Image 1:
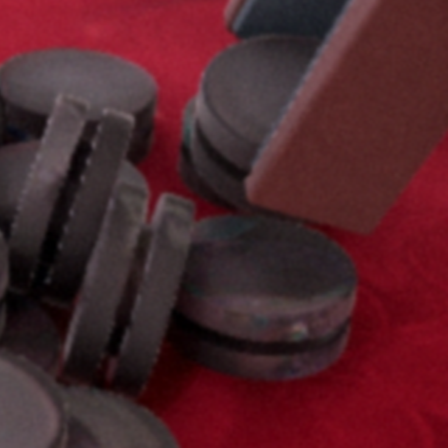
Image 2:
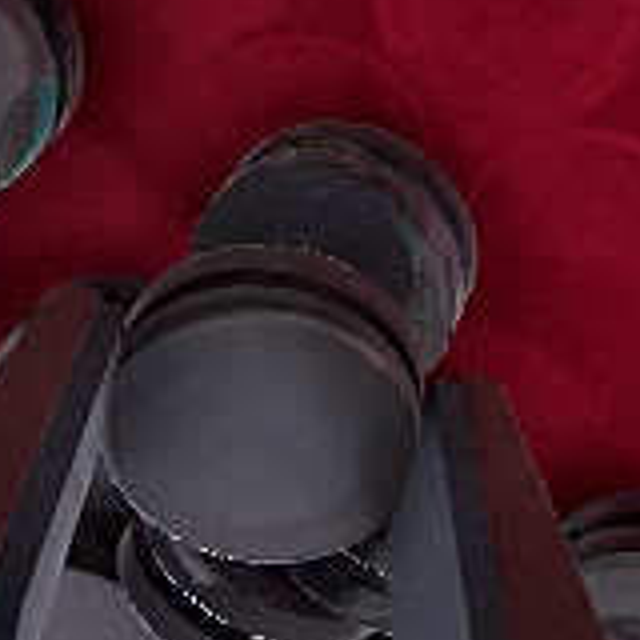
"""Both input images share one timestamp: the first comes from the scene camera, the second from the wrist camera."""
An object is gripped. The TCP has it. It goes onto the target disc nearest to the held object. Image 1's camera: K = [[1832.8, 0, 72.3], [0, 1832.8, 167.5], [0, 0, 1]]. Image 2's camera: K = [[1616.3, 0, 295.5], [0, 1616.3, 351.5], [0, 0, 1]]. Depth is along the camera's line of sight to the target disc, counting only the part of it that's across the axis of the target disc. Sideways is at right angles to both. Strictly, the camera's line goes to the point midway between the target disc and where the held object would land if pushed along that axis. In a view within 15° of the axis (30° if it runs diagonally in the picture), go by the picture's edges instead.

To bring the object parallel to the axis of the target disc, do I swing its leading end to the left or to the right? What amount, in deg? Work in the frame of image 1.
right, 3°
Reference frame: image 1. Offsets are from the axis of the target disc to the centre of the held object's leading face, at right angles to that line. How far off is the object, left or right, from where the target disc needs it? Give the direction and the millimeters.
2 mm right
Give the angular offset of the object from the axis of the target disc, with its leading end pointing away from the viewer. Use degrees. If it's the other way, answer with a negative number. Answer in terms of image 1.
12
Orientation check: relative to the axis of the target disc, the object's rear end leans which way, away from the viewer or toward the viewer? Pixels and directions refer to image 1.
toward
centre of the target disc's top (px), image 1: [260, 262]
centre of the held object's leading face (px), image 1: [290, 156]
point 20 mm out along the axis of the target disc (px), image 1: [275, 158]
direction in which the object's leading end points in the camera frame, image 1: [-0.09, 0.75, 0.65]
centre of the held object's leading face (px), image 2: [270, 371]
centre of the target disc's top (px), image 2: [318, 291]
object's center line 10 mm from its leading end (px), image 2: [260, 429]
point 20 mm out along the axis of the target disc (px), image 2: [265, 383]
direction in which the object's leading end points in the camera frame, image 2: [0.10, -0.59, 0.80]
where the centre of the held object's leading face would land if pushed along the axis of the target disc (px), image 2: [325, 276]
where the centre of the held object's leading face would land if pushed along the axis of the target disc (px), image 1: [274, 264]
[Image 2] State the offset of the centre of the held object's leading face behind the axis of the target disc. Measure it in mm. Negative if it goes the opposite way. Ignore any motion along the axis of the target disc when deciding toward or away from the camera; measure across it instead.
-2
